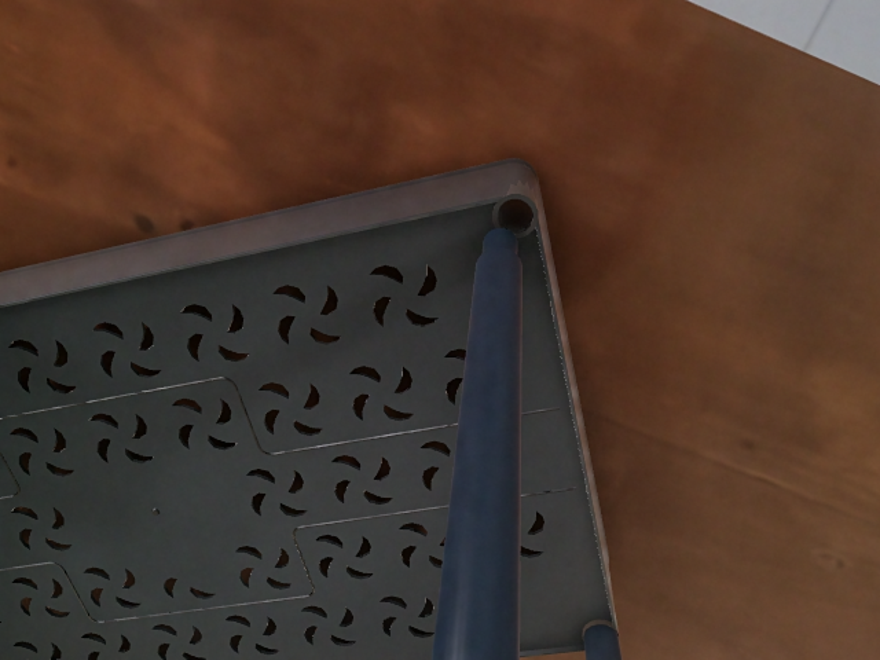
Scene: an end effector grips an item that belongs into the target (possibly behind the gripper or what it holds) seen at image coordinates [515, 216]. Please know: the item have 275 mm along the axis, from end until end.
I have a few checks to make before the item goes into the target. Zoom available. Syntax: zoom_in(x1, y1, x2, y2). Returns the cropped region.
zoom_in(420, 140, 590, 310)
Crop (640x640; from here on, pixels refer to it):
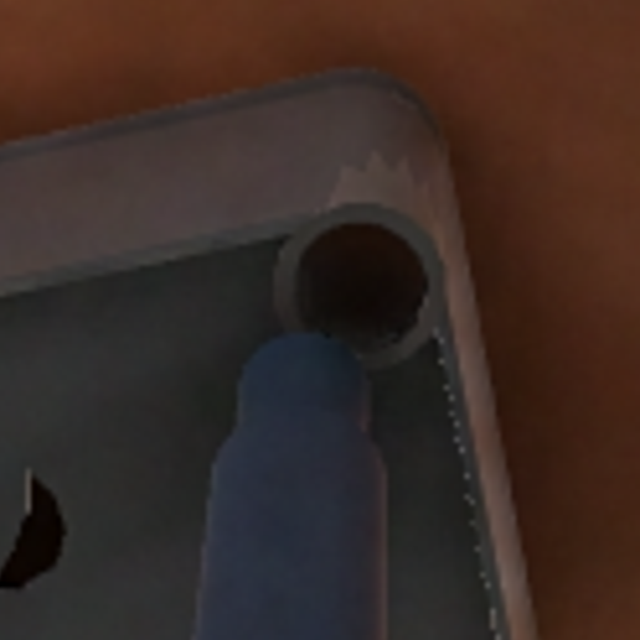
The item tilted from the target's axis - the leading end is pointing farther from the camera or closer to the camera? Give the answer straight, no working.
Closer
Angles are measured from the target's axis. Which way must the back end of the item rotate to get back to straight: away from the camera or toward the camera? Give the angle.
Toward the camera, 10°
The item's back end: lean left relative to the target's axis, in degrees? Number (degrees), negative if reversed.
1
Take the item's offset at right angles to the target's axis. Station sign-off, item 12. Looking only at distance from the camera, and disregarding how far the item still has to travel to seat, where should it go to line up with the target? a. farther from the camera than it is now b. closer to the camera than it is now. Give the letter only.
b
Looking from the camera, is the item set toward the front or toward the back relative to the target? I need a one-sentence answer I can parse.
It is set toward the back.
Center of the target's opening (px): (359, 288)
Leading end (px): (304, 391)
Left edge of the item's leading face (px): (239, 390)
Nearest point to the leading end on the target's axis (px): (359, 296)
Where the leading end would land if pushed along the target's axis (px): (304, 383)
